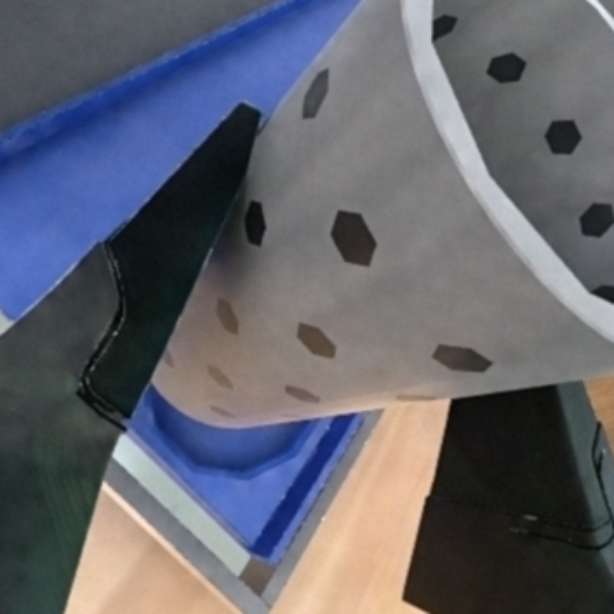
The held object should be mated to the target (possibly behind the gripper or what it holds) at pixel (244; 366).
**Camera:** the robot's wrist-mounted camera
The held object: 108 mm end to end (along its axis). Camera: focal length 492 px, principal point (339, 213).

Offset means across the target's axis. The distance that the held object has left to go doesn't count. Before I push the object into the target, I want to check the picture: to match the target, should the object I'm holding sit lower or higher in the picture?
lower
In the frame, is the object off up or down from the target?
up
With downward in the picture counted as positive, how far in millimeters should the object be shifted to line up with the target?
+14.3 mm
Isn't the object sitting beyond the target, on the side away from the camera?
No
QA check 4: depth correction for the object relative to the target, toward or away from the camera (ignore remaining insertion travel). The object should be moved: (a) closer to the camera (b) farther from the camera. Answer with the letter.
b
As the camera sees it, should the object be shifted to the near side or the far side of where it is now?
the far side
